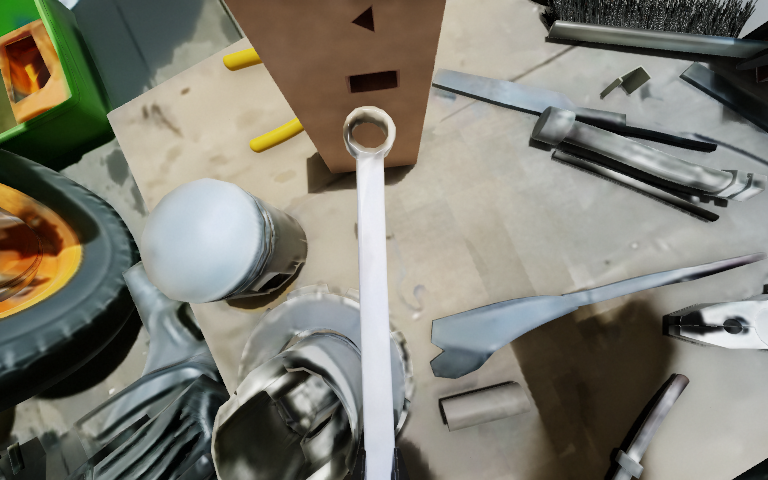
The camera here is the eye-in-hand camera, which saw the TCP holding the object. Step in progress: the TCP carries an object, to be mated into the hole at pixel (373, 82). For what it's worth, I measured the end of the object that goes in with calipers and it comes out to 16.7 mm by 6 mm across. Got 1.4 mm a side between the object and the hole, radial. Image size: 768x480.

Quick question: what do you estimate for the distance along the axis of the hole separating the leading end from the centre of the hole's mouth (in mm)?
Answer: 23 mm
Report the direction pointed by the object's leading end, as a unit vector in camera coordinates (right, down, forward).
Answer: [-0.03, -1.00, 0.09]
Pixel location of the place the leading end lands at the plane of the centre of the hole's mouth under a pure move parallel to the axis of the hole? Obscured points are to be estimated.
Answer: (363, 51)
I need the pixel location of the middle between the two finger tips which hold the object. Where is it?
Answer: (380, 446)
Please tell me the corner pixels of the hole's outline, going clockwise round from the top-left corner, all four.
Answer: (346, 76), (397, 69), (397, 87), (351, 93)
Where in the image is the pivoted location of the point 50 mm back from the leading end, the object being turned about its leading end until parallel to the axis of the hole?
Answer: (383, 263)
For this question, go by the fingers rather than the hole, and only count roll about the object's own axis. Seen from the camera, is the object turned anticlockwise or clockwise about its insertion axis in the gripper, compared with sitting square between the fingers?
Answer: Clockwise
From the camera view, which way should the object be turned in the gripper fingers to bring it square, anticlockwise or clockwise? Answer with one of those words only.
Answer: anticlockwise
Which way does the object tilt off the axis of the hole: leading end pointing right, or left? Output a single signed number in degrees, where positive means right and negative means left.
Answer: 4
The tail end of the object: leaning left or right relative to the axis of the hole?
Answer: left
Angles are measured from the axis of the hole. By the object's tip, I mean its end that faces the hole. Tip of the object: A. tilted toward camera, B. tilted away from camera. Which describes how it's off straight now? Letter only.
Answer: A
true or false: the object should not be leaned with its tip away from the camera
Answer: false
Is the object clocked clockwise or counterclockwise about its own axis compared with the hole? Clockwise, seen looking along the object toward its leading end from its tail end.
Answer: clockwise
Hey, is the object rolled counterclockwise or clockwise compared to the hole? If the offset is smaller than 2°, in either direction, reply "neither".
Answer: clockwise
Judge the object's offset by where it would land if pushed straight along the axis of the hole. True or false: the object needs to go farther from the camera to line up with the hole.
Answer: True
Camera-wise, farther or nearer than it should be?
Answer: Nearer
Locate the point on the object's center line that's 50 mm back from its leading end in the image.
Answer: (373, 264)
